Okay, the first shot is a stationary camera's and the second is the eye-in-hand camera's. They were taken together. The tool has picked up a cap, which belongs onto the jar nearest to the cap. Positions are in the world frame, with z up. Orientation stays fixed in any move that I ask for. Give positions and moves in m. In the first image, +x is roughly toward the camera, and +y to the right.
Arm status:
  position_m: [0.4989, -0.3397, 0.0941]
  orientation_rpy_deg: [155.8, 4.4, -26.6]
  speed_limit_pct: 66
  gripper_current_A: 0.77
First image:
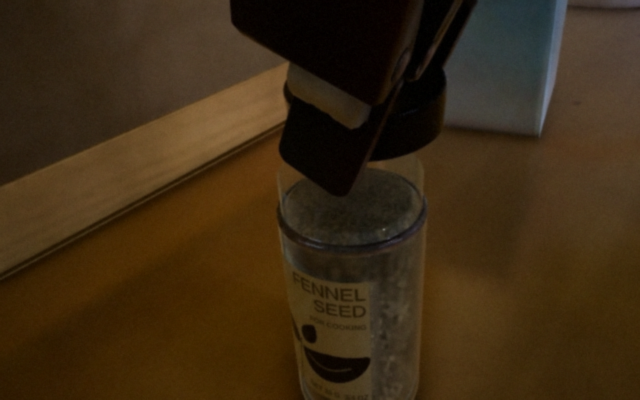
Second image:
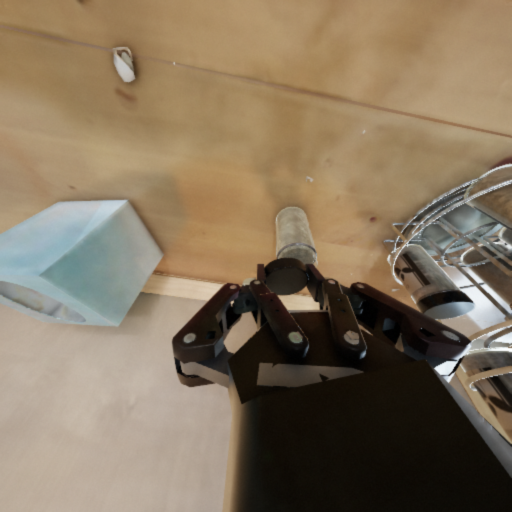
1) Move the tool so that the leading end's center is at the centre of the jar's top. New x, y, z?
[0.5125, -0.3445, 0.0853]

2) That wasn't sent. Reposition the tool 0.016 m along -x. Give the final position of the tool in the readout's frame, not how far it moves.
[0.4829, -0.3397, 0.0941]
